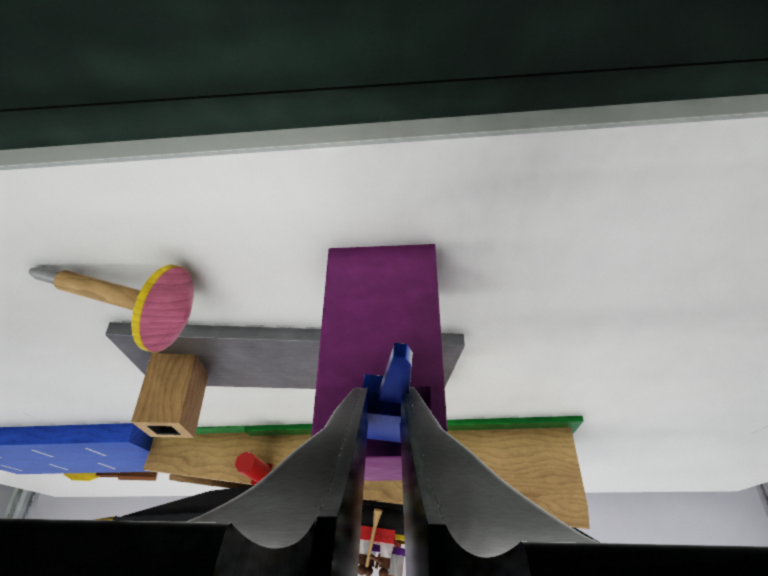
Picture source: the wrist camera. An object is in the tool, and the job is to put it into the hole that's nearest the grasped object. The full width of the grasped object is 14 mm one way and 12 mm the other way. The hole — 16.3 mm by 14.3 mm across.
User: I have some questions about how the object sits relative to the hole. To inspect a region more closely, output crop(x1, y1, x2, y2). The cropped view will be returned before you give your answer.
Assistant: crop(310, 350, 480, 520)
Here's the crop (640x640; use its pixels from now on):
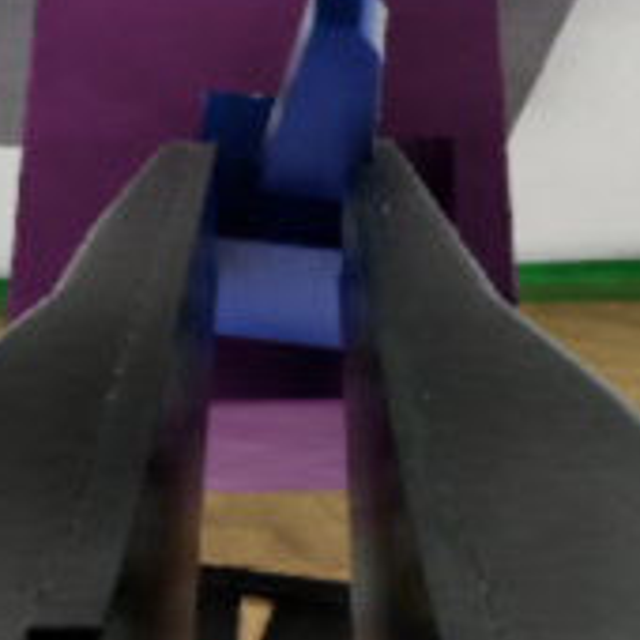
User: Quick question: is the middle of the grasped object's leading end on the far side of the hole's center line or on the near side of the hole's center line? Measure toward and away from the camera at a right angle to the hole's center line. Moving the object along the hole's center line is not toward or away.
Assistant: Near side
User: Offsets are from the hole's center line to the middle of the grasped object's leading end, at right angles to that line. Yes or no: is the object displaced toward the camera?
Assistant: Yes
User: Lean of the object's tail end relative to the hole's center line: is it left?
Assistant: No
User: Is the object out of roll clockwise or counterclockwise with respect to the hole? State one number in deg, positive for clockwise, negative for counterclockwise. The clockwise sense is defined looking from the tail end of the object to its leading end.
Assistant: 7
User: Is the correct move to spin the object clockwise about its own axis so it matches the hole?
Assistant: No
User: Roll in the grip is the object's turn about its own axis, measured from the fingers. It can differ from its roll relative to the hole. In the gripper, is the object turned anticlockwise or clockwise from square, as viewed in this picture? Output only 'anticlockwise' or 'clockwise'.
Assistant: clockwise
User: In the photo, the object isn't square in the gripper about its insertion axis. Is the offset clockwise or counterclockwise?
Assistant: Clockwise
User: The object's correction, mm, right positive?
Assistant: 8.4 mm
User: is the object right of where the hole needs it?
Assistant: no
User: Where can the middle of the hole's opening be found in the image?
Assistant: x=368, y=212
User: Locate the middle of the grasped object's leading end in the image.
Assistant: x=286, y=275
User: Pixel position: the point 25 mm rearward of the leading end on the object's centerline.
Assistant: x=283, y=178
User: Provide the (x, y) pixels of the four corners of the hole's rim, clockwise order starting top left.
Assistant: x=281, y=140, x=452, y=136, x=460, y=288, x=280, y=290
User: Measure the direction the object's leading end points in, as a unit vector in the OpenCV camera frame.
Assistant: [0.02, 0.55, 0.83]
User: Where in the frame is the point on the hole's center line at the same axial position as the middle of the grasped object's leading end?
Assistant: x=367, y=209
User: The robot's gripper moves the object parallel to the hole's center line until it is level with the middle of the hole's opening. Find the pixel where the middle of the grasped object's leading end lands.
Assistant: x=287, y=278
